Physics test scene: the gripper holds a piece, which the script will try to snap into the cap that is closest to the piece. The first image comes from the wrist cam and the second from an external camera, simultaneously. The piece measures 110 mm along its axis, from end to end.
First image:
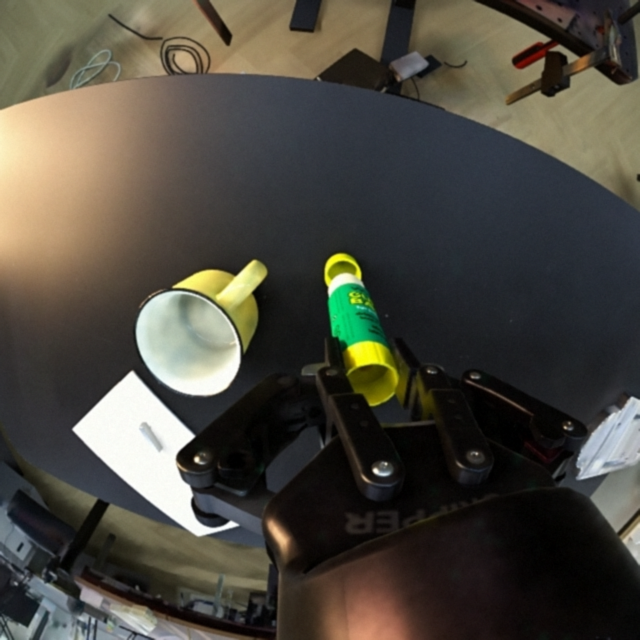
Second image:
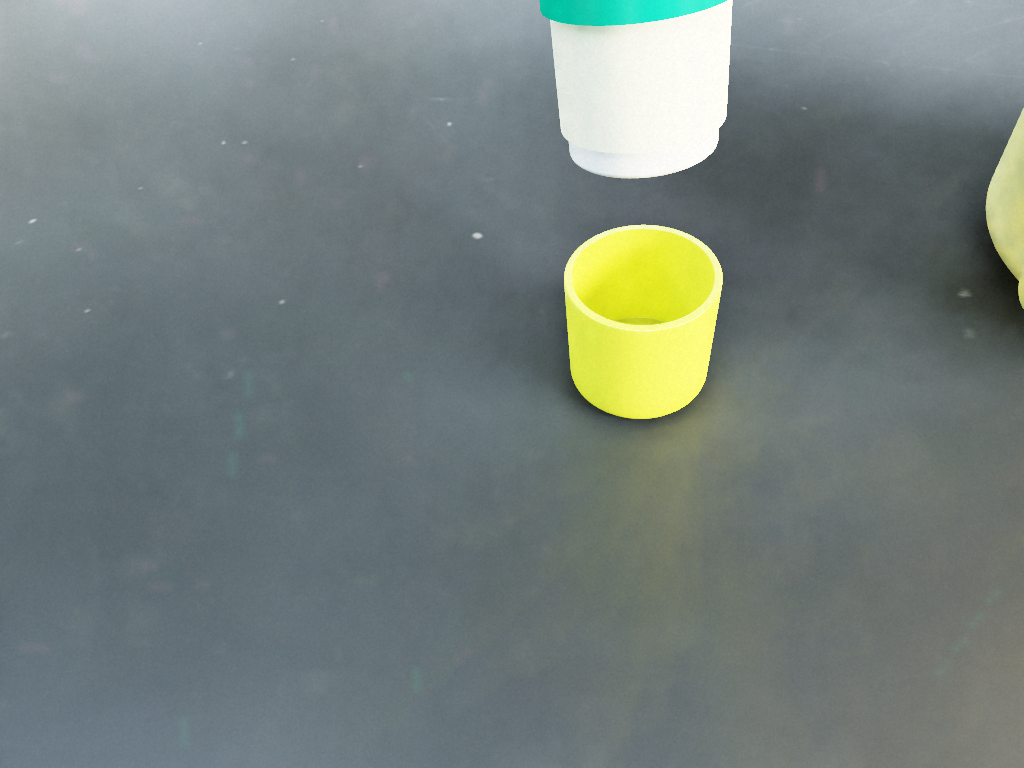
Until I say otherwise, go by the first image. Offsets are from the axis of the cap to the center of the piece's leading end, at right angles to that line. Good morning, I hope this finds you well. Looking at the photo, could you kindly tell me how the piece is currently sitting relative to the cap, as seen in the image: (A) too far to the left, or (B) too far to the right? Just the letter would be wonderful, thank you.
B

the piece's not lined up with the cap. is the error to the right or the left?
to the right

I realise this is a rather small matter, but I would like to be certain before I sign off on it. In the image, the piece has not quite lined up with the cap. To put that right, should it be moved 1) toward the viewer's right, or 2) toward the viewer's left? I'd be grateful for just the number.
2

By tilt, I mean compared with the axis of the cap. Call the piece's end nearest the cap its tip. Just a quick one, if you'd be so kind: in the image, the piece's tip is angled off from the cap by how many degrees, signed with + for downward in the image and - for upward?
-10°

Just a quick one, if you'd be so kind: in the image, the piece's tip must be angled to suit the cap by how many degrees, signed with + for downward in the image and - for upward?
+10°

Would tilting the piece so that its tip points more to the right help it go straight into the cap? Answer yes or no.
yes

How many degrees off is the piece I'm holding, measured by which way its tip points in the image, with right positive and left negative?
-4°

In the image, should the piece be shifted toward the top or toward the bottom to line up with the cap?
Toward the top
